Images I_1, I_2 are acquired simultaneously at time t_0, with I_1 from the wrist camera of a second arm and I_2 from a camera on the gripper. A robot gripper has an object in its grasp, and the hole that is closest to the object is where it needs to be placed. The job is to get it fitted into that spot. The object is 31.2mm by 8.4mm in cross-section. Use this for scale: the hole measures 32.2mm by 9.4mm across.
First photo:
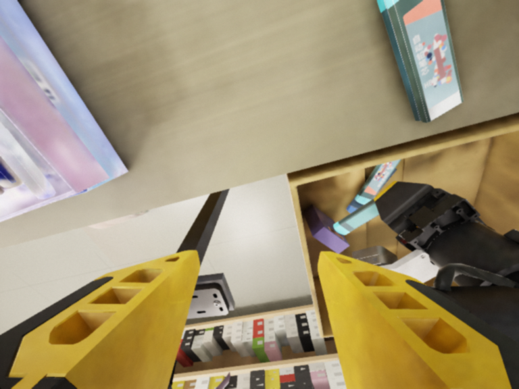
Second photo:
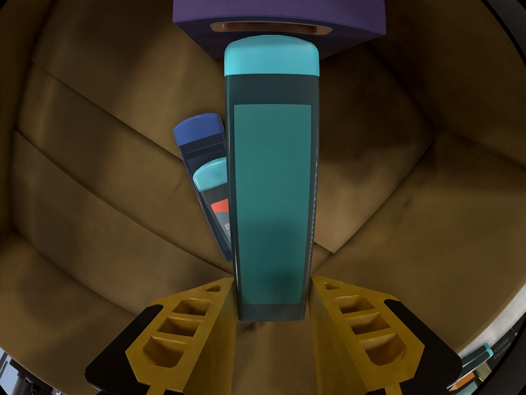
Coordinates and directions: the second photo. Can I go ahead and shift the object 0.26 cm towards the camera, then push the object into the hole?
No. Tilt the object's tail end 10° away from the camera, pivoting on its leading end. Roll it 4° clockwise, as seen from its tail end. Then make that move, and slide it straight in.
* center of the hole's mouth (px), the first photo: [336, 233]
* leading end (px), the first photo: [337, 231]
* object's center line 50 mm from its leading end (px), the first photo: [362, 215]
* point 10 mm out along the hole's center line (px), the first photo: [340, 229]
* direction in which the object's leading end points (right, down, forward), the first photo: [-0.60, 0.61, 0.51]
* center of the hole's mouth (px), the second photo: [271, 26]
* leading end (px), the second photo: [271, 38]
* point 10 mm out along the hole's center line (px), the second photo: [271, 53]
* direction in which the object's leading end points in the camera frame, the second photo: [-0.01, -0.96, -0.27]
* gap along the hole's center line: 0.37 cm
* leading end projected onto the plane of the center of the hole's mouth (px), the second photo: [271, 28]
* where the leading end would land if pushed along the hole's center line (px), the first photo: [335, 232]
